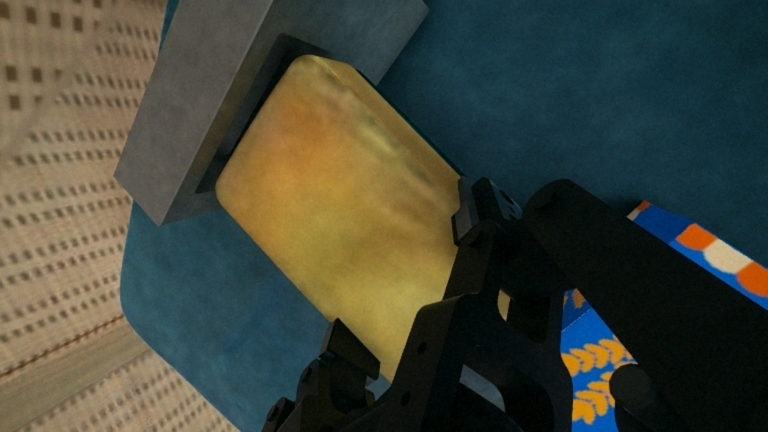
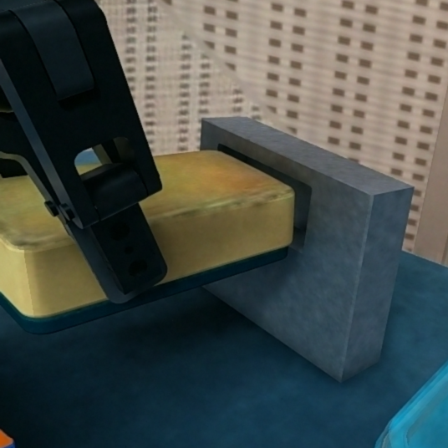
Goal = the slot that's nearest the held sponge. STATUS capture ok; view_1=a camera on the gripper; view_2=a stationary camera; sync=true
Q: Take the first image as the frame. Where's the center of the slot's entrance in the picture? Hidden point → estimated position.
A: (264, 124)

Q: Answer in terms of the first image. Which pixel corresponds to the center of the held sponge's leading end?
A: (275, 124)

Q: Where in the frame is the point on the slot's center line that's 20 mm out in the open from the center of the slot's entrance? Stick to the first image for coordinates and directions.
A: (298, 158)

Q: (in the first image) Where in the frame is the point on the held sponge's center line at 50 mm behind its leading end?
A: (364, 217)

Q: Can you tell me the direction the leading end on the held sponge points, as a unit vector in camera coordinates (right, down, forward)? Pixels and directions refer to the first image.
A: [-0.69, -0.72, 0.04]

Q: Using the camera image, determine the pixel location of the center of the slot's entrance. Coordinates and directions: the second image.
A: (258, 195)

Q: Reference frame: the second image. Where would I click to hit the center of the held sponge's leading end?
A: (255, 198)

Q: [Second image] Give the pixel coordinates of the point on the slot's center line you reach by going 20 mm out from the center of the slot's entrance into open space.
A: (224, 201)

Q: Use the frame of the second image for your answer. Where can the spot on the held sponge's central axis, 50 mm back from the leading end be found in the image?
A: (155, 219)

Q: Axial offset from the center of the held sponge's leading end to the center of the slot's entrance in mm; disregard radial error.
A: 4.5 mm

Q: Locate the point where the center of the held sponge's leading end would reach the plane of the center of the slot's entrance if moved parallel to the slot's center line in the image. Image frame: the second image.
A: (263, 197)

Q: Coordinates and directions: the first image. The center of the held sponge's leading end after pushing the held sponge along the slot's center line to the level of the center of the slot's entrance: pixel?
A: (268, 116)

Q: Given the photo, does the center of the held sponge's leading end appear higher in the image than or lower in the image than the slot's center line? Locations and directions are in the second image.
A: lower

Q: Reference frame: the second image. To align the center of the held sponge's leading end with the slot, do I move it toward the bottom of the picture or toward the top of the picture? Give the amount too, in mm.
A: up, 1.2 mm

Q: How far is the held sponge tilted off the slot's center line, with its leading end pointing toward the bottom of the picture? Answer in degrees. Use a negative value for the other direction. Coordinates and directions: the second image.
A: -2

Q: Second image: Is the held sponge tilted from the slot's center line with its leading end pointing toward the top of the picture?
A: yes

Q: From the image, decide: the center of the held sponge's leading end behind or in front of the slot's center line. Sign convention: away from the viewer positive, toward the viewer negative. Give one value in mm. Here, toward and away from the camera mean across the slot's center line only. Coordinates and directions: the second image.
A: -3.3

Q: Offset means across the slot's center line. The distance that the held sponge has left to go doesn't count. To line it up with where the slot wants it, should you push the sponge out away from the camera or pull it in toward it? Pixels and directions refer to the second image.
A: Push out

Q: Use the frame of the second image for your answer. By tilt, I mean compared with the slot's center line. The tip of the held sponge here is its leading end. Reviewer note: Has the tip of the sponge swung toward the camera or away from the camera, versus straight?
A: The tip has swung 4° toward the camera.

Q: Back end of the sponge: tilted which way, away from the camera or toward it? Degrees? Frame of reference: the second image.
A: Away from the camera, 4°

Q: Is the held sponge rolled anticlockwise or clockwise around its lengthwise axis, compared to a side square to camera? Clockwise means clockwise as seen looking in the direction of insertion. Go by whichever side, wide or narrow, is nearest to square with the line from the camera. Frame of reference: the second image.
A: clockwise
